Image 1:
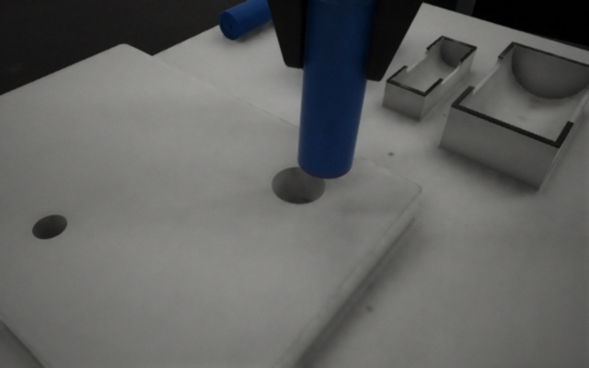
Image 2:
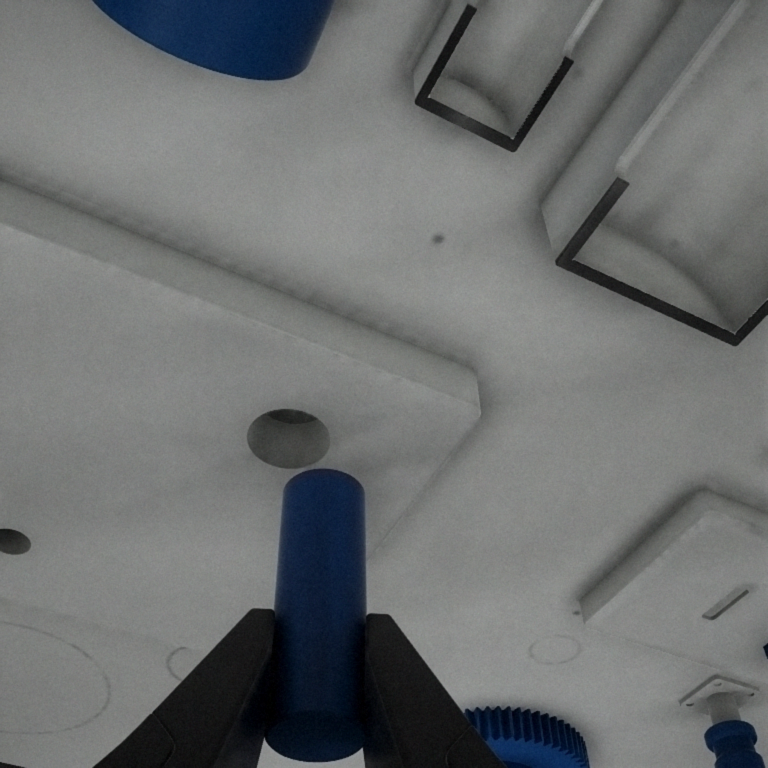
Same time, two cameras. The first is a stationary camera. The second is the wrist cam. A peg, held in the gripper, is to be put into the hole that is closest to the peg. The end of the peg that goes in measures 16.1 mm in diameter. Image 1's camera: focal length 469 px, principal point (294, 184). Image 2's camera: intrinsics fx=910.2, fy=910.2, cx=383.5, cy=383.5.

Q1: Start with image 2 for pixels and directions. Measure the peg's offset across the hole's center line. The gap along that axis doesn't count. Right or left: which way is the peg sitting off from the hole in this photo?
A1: right

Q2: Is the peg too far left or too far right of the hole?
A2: right

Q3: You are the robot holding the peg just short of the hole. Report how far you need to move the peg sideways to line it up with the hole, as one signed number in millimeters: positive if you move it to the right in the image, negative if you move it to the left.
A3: -8 mm

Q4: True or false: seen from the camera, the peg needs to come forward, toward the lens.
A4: True

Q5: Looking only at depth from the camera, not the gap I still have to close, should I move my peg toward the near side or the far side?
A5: Toward the near side.
